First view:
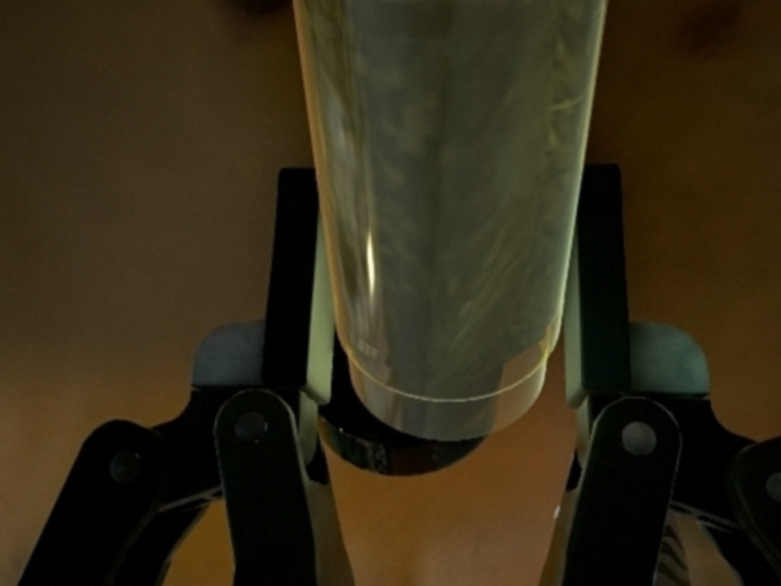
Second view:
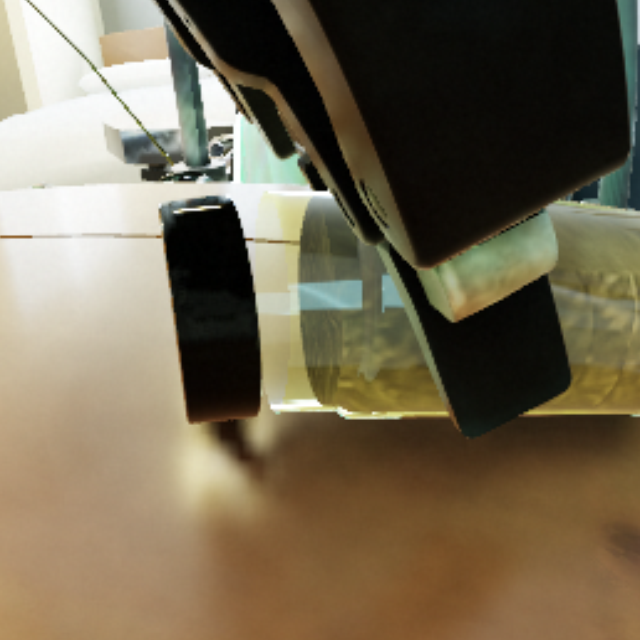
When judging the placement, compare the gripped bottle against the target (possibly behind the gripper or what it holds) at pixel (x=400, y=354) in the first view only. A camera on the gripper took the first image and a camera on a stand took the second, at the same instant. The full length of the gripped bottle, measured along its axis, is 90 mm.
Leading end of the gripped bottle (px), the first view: [446, 361]
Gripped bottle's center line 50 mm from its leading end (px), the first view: [447, 151]
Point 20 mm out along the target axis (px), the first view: [393, 290]
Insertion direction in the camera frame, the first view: [0.08, 0.68, 0.72]
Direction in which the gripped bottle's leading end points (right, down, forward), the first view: [0.05, 0.73, 0.68]
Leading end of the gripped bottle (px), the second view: [269, 301]
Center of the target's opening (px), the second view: [242, 305]
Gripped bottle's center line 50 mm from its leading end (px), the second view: [517, 304]
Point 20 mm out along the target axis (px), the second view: [340, 296]
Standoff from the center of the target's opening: 3.8 mm
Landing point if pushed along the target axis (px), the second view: [248, 303]
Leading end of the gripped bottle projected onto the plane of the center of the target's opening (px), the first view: [447, 372]
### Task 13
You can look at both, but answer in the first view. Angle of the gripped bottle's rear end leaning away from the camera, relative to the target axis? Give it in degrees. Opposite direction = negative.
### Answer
4
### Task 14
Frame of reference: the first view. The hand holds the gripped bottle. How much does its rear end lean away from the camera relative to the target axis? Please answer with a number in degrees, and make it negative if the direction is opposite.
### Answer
4
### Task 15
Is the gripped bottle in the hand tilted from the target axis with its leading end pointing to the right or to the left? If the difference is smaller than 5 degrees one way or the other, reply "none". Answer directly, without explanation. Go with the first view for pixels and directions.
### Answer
none
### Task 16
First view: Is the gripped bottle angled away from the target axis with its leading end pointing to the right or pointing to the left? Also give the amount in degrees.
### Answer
Left, 2 degrees
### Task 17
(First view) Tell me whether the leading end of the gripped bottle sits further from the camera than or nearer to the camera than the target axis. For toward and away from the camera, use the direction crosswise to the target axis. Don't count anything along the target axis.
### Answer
Nearer
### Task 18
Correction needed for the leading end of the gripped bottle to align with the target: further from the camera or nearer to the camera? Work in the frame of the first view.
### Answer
Further
